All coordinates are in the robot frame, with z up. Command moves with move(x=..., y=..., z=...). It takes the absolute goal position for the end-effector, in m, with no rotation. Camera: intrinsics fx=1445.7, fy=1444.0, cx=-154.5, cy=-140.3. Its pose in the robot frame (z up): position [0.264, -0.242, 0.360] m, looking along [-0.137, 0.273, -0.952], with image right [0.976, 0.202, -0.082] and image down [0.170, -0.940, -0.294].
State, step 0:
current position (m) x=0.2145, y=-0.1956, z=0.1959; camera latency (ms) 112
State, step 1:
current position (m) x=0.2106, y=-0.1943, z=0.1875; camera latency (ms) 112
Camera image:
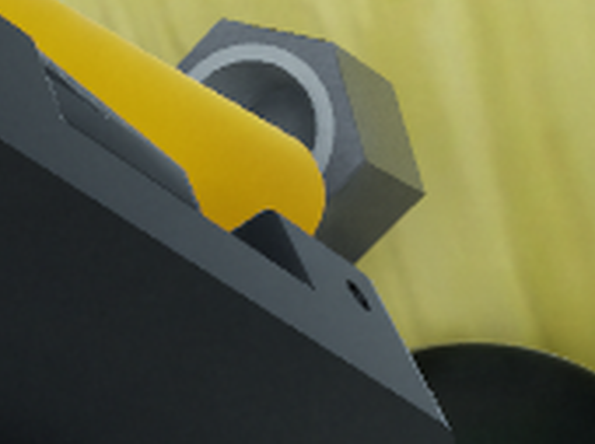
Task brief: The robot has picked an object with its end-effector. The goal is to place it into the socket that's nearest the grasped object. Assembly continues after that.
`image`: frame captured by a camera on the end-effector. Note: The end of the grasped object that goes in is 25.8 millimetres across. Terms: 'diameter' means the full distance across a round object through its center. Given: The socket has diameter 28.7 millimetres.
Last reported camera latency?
112 ms
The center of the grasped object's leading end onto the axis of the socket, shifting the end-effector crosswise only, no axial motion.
move(x=0.2000, y=-0.1792, z=0.1807)
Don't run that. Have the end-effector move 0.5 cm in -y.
move(x=0.2106, y=-0.1993, z=0.1875)
